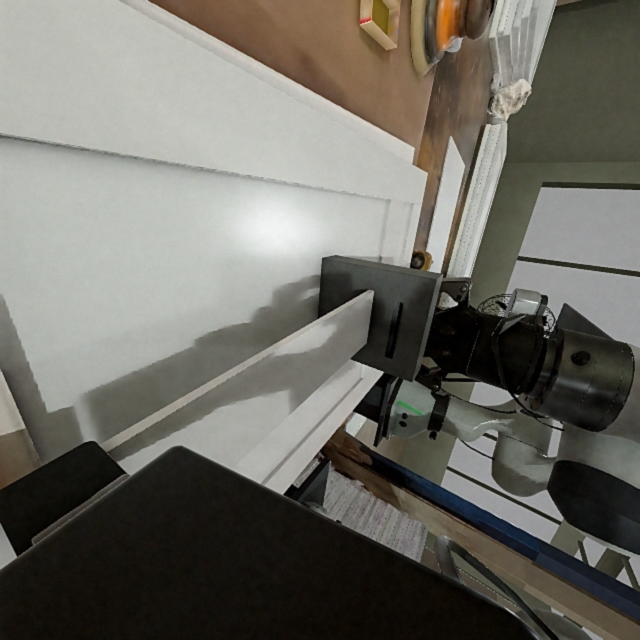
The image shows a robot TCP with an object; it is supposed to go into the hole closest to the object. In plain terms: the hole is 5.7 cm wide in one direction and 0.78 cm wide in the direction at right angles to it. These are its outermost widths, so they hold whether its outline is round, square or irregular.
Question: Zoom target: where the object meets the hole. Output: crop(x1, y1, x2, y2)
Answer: crop(170, 200, 450, 480)
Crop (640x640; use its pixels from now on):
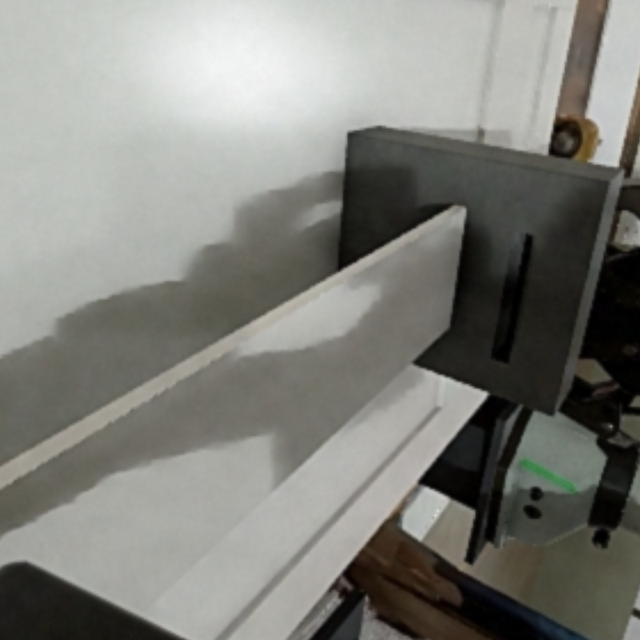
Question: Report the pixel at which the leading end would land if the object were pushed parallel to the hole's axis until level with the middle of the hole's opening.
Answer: (455, 266)
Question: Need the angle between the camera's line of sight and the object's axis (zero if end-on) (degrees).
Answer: 30 degrees
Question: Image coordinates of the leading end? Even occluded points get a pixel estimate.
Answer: (452, 268)
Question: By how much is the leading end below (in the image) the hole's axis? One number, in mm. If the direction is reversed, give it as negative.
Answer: -9.6
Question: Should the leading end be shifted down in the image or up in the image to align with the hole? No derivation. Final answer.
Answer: down
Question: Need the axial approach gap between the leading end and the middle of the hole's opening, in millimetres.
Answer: 3.3 mm
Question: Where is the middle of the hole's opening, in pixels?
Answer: (511, 299)
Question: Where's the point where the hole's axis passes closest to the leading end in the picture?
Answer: (508, 302)
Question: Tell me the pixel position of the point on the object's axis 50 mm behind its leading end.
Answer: (394, 312)
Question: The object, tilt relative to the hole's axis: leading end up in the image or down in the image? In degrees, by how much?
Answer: up, 2 degrees
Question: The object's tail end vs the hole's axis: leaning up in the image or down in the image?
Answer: down
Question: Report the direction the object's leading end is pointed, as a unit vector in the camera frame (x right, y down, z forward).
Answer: [0.54, -0.32, 0.78]
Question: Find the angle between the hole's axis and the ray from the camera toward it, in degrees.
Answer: 27 degrees
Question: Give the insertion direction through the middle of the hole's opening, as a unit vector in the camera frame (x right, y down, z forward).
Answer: [0.54, -0.29, 0.79]
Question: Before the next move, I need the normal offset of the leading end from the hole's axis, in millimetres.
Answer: 26.6 mm
